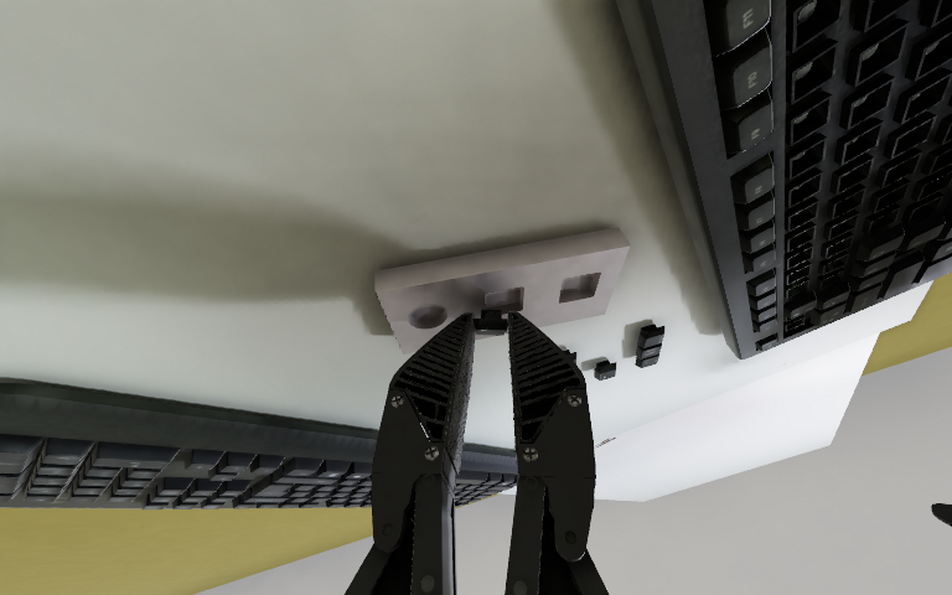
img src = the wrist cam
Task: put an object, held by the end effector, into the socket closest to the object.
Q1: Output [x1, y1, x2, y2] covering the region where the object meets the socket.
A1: [410, 230, 550, 370]
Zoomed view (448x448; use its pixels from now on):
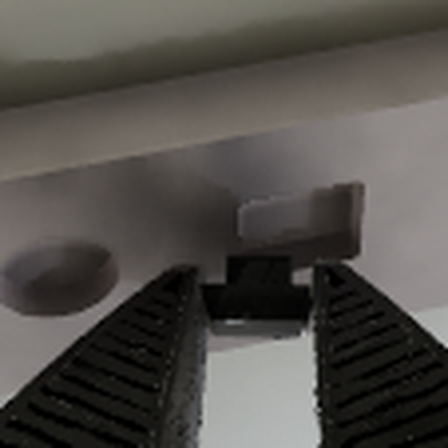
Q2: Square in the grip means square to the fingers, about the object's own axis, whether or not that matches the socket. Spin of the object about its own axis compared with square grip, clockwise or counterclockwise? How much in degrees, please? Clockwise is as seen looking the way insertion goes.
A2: Clockwise, 6°
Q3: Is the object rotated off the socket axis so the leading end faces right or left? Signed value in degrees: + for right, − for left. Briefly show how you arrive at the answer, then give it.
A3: Leading end at [258, 264]
10 mm back along its center line: [257, 328]
If it were straight, that would be at [273, 317]
The difference has a component of 18.3 px left
At about 6.64 px/mm, that's 18.3 / 6.64 = 2.8 mm
Its back end leans asin(2.8 / 10) = 16° that way, so its leading end points right
Answer: 16
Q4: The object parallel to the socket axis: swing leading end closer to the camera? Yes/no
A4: No
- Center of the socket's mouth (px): [301, 232]
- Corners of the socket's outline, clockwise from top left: [237, 204], [365, 179], [360, 258], [243, 281]
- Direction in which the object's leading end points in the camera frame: [0.02, -0.95, 0.30]
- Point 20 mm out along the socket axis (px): [334, 338]
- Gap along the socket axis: 4.3 mm
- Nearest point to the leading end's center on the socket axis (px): [308, 254]
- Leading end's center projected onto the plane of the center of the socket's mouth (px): [252, 242]
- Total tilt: 25°
